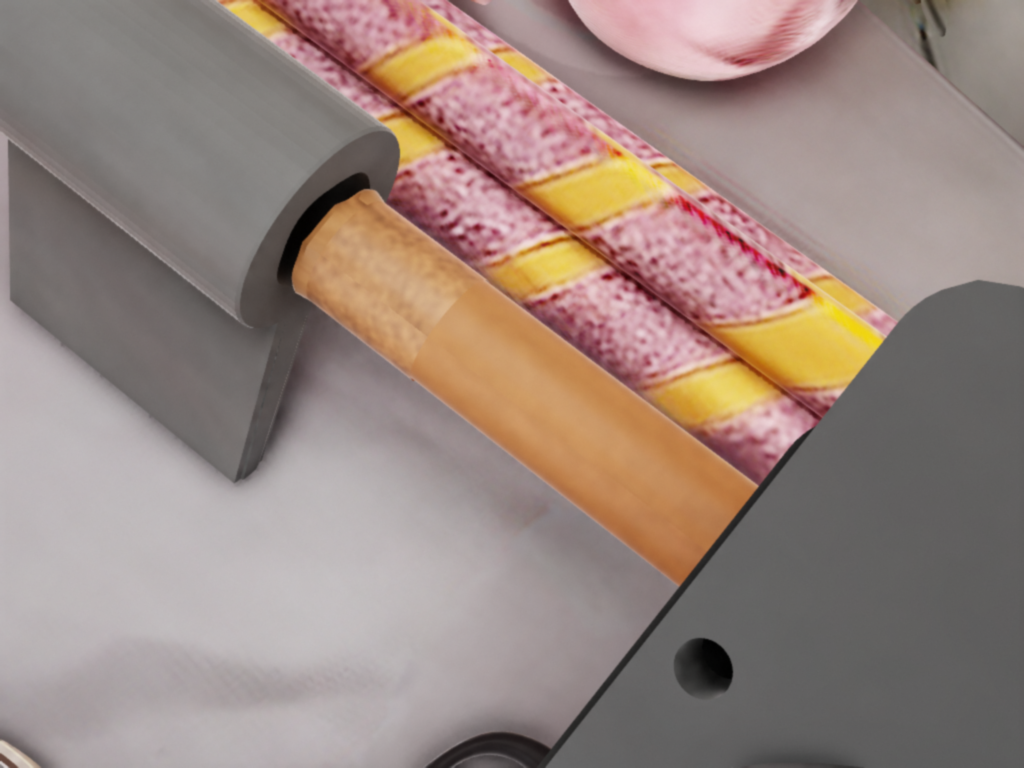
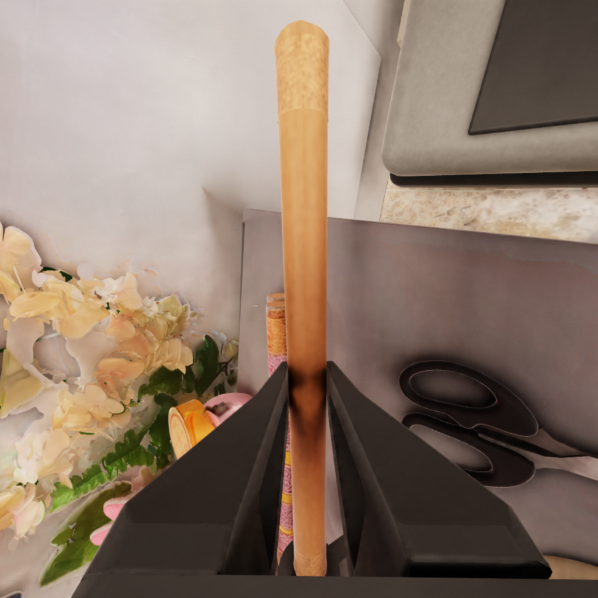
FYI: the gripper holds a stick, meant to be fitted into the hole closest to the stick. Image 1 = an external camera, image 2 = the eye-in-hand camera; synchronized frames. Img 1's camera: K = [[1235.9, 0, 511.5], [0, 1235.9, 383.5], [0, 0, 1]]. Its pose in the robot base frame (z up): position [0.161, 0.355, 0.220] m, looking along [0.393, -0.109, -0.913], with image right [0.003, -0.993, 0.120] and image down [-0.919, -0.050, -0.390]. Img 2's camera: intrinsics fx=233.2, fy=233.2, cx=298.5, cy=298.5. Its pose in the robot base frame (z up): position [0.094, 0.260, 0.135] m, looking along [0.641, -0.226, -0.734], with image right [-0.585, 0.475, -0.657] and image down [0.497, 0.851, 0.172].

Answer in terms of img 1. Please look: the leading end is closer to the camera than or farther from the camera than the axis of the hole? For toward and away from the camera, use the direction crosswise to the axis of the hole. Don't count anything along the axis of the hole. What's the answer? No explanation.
Farther
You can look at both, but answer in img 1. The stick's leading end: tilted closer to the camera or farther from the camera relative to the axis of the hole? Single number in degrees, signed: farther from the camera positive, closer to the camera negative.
0.8
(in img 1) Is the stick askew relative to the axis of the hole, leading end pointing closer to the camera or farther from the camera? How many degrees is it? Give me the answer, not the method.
Farther, 0.8°
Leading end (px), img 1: (329, 238)
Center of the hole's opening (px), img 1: (323, 231)
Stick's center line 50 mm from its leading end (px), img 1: (600, 445)
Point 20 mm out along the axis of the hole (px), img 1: (429, 313)
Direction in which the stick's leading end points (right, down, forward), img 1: [-0.78, -0.60, 0.17]
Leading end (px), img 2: (310, 565)
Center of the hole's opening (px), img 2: (308, 571)
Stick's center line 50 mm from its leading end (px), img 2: (309, 497)
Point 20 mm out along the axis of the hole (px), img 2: (308, 544)
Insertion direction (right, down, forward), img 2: [0.02, 0.98, 0.21]
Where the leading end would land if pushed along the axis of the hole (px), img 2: (310, 566)
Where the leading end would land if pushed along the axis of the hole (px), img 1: (326, 236)
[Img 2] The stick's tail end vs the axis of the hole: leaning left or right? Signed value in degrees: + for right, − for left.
-0.3
